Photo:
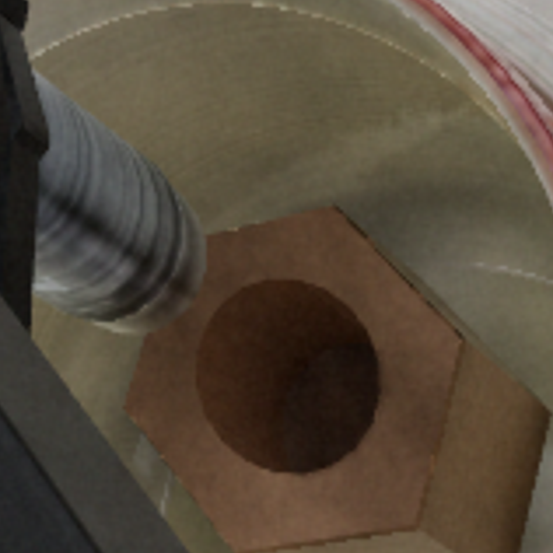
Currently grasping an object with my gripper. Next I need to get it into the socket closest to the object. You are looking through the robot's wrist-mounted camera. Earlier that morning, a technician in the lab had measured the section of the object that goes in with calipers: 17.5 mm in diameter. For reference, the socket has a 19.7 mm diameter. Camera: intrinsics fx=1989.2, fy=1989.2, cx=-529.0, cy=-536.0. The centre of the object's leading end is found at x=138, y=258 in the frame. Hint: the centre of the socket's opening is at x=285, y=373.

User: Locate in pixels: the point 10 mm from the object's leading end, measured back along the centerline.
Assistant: x=96, y=228
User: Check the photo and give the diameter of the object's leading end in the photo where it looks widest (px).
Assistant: 152
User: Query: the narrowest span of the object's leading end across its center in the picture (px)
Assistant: 141
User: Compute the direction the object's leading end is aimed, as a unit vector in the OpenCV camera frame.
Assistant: [0.62, 0.53, 0.57]
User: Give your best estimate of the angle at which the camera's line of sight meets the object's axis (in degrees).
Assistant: 28
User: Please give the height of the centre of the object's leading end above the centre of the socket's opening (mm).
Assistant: 22.9
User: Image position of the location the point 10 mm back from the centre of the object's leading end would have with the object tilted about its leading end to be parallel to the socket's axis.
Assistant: x=93, y=225
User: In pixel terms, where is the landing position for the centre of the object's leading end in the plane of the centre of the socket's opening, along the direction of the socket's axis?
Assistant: x=233, y=327
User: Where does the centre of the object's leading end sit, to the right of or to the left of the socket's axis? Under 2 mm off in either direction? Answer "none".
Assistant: Left
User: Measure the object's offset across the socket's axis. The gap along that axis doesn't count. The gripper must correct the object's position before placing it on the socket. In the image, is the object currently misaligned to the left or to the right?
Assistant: To the left
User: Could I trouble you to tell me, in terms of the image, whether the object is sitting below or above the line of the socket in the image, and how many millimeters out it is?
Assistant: Above, 6.0 mm
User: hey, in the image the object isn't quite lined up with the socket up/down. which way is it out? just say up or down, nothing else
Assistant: up
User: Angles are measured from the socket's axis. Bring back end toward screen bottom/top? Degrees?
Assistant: Toward screen top, 2°
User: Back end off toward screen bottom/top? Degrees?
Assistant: Toward screen bottom, 2°
